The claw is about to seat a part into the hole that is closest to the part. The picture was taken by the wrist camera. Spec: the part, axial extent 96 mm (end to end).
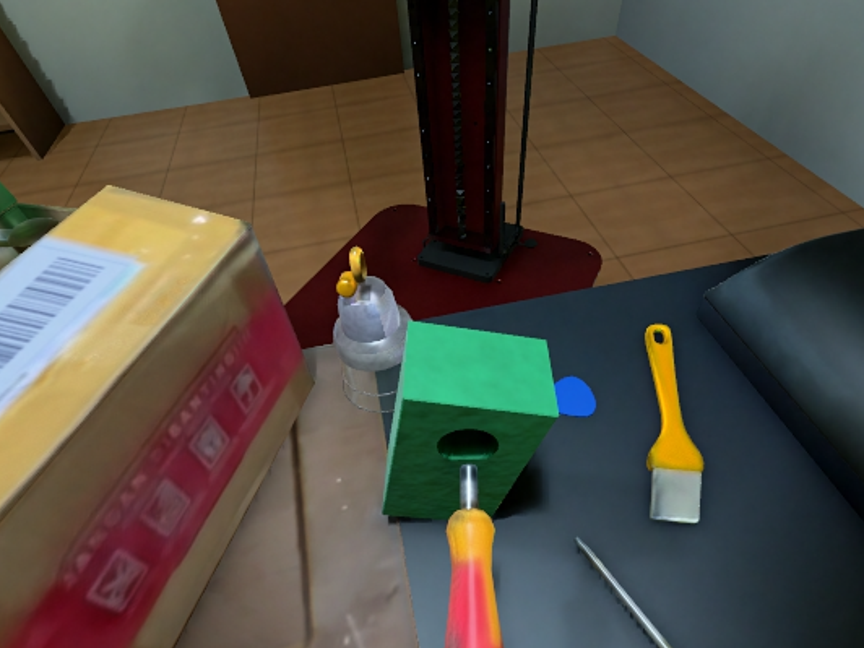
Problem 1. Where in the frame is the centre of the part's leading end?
(468, 466)

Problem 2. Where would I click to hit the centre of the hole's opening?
(467, 446)

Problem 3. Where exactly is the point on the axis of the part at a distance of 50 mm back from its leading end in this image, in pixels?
(472, 618)

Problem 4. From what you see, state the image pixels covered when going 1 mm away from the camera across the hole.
1.5

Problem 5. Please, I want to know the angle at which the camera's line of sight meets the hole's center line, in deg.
58 degrees

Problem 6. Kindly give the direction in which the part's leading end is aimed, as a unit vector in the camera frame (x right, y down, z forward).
[-0.01, -0.92, 0.39]

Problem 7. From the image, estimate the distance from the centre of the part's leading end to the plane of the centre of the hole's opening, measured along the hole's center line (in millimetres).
6.9 mm

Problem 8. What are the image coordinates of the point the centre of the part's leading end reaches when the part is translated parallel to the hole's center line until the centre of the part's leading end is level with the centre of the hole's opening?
(467, 449)

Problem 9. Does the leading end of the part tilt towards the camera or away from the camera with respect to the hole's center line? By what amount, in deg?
towards, 13 degrees
